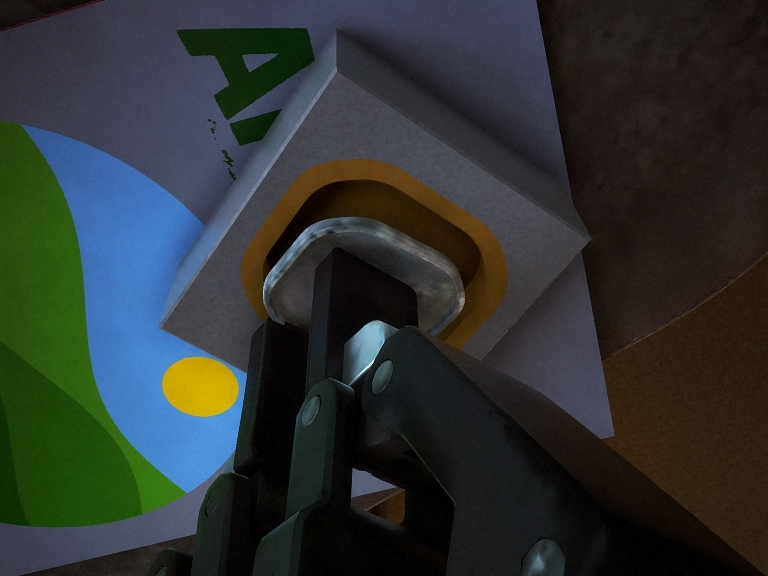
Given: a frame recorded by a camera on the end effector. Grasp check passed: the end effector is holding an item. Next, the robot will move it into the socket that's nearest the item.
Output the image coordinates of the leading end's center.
[364, 289]
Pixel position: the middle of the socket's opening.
[375, 278]
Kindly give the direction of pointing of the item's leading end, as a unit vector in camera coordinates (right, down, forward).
[-0.08, -0.68, 0.73]
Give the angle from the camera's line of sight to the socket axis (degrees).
29.9 deg
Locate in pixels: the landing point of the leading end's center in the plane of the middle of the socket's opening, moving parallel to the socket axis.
[363, 279]
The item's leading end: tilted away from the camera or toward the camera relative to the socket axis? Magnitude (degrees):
toward, 12.7 deg
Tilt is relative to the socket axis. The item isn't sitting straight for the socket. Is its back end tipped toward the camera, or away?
Away
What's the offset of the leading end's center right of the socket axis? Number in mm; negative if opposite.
-2.5
